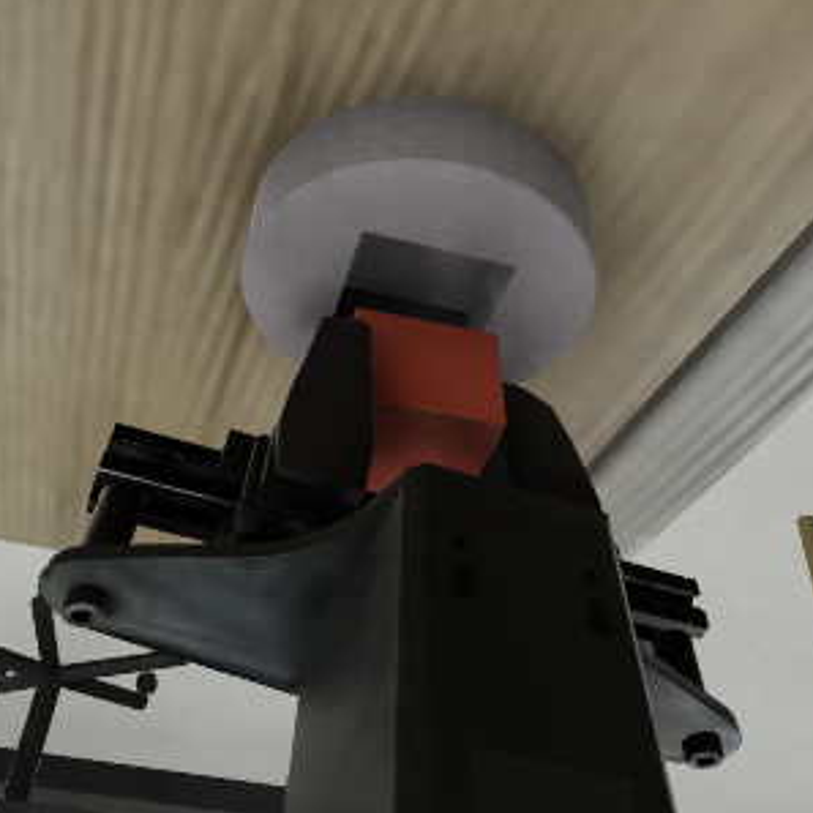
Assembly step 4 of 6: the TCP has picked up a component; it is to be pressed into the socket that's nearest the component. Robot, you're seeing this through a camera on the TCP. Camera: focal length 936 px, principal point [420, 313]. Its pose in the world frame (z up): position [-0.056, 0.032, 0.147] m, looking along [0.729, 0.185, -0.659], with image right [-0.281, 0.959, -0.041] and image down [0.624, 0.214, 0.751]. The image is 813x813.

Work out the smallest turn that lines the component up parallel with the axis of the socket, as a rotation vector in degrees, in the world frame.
[-3, 15, 0]

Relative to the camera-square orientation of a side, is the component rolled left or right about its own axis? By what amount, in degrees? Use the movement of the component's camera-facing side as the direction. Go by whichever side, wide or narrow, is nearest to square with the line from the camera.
10.7 degrees right

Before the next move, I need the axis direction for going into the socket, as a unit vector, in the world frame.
[0.00, 0.00, -1.00]

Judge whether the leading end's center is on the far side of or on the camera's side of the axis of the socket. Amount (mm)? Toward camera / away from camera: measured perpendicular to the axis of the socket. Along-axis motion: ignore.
12.4 mm to the far side

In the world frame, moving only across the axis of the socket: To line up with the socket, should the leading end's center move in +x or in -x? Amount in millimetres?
12.2 mm -x

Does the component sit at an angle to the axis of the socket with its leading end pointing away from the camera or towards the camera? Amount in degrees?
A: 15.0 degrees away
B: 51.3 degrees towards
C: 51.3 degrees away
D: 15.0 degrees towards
A

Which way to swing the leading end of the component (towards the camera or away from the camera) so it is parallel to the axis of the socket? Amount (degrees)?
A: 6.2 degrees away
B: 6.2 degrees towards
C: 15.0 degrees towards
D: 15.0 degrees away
C

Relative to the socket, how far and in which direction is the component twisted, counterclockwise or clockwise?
It's twisted 4.1° counterclockwise.

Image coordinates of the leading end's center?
[412, 374]

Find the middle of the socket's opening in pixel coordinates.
[418, 299]

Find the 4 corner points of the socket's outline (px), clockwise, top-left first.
[362, 230], [517, 267], [467, 359], [328, 329]

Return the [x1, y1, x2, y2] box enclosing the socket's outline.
[328, 230, 517, 359]

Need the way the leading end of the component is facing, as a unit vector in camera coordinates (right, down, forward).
[0.02, -0.56, 0.83]

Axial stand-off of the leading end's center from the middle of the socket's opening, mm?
9.9 mm

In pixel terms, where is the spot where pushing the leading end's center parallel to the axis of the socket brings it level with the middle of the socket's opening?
[414, 338]

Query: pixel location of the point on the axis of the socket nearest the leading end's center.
[416, 336]

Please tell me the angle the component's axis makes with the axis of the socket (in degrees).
15.0
